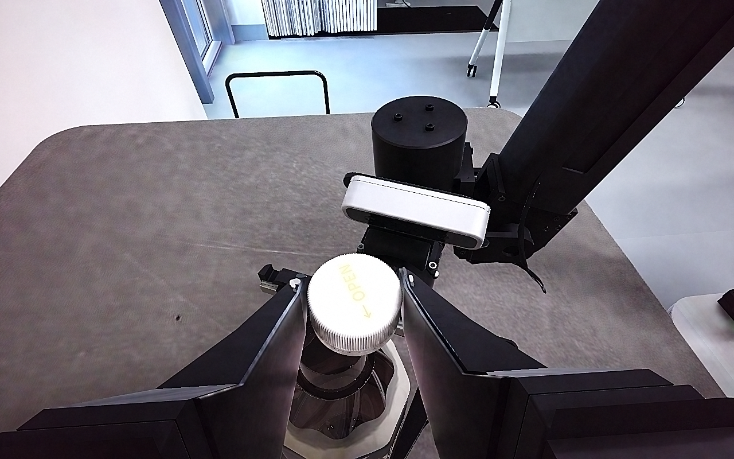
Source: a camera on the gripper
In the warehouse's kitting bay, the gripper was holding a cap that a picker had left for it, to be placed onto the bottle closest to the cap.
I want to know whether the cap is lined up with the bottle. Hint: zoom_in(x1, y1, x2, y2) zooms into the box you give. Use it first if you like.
zoom_in(260, 200, 470, 410)
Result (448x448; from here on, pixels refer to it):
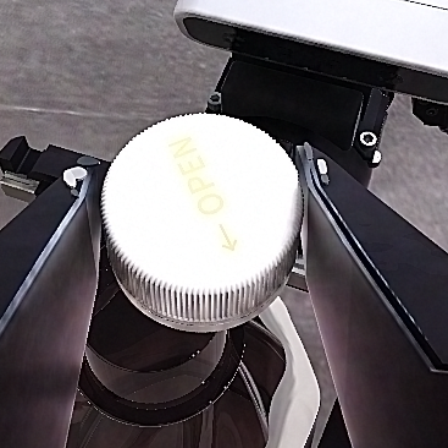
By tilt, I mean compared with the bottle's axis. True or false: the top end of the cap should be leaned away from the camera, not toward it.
True
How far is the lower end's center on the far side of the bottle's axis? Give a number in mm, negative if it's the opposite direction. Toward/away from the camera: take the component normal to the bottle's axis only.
6
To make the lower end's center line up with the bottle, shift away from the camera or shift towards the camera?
Towards
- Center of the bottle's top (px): (150, 294)
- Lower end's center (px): (203, 240)
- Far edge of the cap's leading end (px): (194, 161)
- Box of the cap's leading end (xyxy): [110, 160, 295, 333]
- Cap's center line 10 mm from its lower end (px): (202, 210)
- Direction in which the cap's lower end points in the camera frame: [-0.02, 0.63, 0.78]
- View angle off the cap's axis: 26.0°
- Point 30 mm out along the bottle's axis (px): (134, 191)
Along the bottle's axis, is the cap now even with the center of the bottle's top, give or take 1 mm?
No
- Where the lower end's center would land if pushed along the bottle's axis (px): (203, 256)
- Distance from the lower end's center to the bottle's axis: 11 mm
